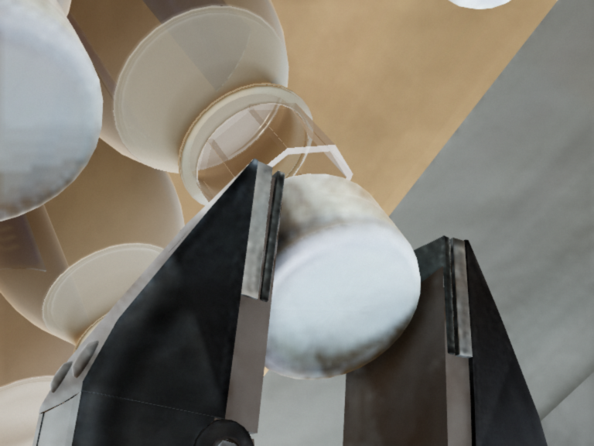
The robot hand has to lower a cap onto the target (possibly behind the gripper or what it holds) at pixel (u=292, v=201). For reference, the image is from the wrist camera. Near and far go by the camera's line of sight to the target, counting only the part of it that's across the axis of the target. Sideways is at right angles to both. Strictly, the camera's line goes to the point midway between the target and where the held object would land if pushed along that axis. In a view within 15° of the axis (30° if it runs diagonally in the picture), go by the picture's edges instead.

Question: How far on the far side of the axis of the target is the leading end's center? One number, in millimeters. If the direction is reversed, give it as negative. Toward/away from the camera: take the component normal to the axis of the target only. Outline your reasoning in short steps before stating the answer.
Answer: Leading end at [303, 252], target at [292, 201]
Gap along the axis ≈ 8.3 mm
Pushed straight on, it lands at [282, 223]
Its miss has a component of 11.1 px away from the camera
Scale that way ≈ 3.19 px/mm
Offset = 11.1 / 3.19 = 3.5 mm
Answer: 3.5

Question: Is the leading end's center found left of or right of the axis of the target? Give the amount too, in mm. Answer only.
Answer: Left, 4.0 mm

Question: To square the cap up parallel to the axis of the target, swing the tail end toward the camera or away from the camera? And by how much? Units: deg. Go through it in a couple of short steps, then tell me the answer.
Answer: If it were straight, the cap would be seen about 56° from end-on
It's seen about 36° from end-on
Its tail end leans 56 - 36 = 20° toward the camera, so its leading end points away from the camera
Answer: Away, 20 deg

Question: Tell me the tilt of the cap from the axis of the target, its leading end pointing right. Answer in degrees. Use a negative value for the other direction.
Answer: 4

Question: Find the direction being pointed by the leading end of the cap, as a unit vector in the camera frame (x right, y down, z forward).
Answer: [-0.27, -0.47, 0.84]

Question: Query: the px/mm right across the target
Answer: 5.3

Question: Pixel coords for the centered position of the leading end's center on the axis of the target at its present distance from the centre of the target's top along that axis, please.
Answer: [314, 230]

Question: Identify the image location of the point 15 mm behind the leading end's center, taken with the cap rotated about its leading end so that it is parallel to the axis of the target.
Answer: [347, 310]
